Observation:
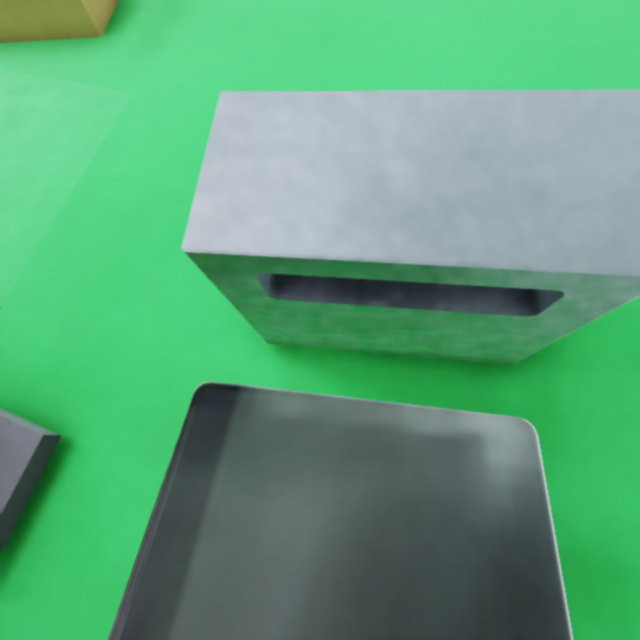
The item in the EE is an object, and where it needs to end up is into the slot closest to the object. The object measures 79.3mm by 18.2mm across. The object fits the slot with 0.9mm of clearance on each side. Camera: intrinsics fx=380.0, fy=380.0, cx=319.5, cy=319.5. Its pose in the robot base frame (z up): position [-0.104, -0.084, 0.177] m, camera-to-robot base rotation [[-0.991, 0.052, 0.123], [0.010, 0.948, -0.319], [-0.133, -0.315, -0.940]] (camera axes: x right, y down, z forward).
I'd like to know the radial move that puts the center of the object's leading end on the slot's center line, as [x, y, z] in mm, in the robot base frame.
[-9.3, 1.1, -5.3]

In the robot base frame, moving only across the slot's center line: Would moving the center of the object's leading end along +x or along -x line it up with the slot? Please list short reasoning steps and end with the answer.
Move right ≈ 9.4 mm, along [-0.99, 0.12, 0.00]
Move to the far side ≈ 5.3 mm, along [0.00, 0.00, -1.00]
x: 9.4 × -0.99 + 5.3 × 0.0 = -9.3 mm
Final answer: -x

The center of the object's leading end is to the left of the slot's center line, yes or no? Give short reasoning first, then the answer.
Leading end at (356, 408), slot at (399, 295)
Gap along the axis ≈ 33.2 mm
Pushed straight in, it lands at (366, 286)
Its miss has a component of 33.7 px left
Scale that way ≈ 3.6 px/mm
Offset = 33.7 / 3.6 = 9.4 mm
Final answer: yes

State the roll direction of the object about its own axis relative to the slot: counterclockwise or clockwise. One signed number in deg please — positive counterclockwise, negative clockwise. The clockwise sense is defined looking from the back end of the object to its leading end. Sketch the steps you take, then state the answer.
Across its leading end, its midline runs from (209, 390) to (518, 427)
Matched to the slot, that would run from (210, 392) to (519, 426)
So it's rolled about 1° clockwise
Final answer: -1

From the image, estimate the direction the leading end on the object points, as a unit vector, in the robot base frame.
[-0.12, -0.96, -0.27]

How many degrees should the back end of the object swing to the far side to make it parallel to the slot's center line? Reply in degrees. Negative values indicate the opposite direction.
+16

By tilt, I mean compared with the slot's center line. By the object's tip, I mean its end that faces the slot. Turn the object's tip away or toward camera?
toward

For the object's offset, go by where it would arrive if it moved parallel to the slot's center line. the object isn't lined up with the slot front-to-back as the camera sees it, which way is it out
forward, toward the camera

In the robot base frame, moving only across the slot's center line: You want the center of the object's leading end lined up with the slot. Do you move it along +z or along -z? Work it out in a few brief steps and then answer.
Move right ≈ 9.4 mm, along [-0.99, 0.12, 0.00]
Move to the far side ≈ 5.3 mm, along [0.00, 0.00, -1.00]
z: 9.4 × 0.0 + 5.3 × -1.0 = -5.3 mm
Final answer: -z
